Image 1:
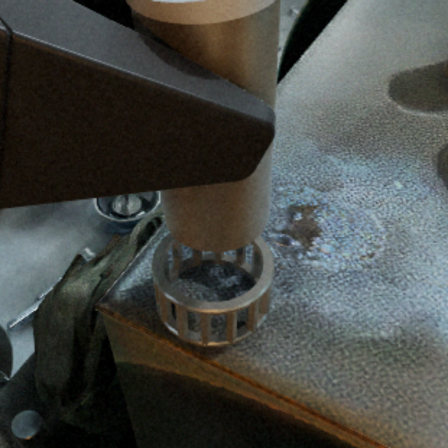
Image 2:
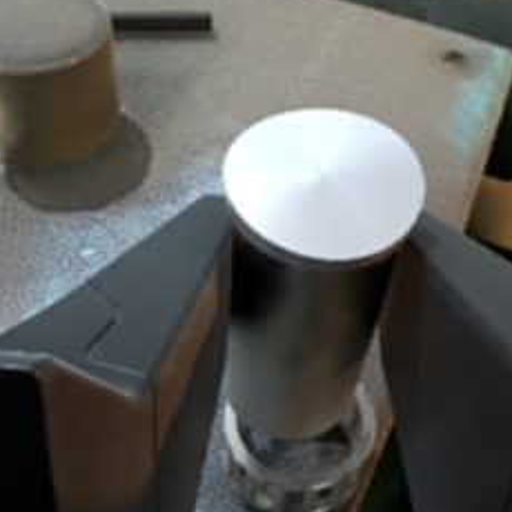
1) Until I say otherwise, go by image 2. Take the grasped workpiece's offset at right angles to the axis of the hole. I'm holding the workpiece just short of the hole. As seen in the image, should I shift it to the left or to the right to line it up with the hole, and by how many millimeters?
To the right, 3 mm

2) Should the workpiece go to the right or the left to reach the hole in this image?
The right

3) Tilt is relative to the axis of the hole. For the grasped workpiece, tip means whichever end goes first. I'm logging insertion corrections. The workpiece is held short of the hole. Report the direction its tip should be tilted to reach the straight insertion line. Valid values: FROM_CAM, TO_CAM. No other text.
TO_CAM

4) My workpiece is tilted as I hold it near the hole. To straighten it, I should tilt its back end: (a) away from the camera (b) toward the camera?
a
